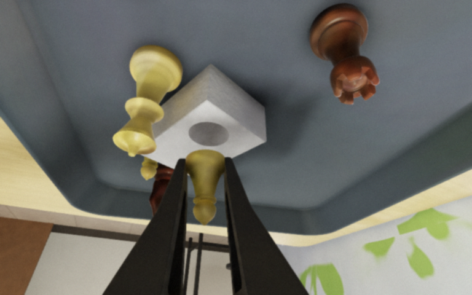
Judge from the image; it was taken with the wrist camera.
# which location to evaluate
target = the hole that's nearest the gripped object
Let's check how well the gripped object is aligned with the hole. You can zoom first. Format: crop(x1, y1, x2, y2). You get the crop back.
crop(150, 70, 300, 220)
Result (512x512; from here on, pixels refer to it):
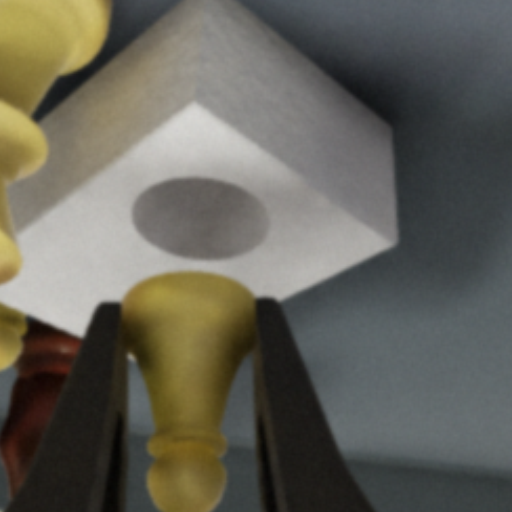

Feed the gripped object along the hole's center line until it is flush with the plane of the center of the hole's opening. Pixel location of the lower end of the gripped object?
(199, 220)

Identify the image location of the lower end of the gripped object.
(190, 307)

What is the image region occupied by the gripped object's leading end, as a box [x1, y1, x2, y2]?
[120, 268, 259, 340]

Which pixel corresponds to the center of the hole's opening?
(201, 221)

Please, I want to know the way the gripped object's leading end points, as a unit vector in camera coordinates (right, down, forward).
[-0.05, -0.83, 0.56]

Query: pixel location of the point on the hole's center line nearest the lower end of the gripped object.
(192, 307)

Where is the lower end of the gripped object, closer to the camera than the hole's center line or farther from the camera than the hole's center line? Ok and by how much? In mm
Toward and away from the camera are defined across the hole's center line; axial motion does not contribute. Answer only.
0 mm

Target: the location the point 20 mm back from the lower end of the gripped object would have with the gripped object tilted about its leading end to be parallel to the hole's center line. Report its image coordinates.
(178, 428)

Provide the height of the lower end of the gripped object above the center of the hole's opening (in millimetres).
17

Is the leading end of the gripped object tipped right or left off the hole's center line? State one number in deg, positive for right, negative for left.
-4

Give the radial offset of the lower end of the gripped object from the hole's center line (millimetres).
0
